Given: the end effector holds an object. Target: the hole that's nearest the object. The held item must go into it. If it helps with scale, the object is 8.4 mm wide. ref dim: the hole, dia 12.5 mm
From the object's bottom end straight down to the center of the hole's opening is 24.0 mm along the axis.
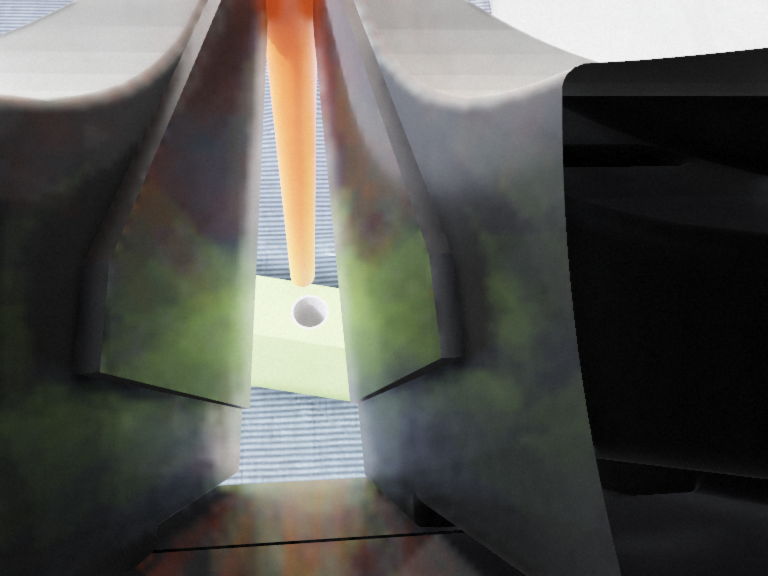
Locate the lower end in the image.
x=302, y=275
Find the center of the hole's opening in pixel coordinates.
x=309, y=311
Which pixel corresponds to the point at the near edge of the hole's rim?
x=311, y=326
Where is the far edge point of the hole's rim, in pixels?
x=308, y=297
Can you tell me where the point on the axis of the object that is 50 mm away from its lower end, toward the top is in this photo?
x=300, y=227
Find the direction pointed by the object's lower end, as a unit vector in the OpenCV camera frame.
[-0.10, 0.26, 0.96]
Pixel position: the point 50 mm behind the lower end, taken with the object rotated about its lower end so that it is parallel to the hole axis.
x=295, y=193
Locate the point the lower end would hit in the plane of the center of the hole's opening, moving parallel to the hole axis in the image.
x=305, y=305
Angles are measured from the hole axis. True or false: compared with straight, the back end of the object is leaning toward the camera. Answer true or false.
true
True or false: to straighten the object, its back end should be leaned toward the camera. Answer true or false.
false
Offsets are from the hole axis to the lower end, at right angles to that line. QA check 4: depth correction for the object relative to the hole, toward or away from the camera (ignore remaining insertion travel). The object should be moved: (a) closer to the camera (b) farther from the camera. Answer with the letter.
a
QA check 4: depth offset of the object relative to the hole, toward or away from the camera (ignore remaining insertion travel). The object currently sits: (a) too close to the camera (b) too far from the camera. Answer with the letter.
b
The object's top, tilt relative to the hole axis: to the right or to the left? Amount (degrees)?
Right, 1°
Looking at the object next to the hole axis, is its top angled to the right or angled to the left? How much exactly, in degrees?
Right, 1°
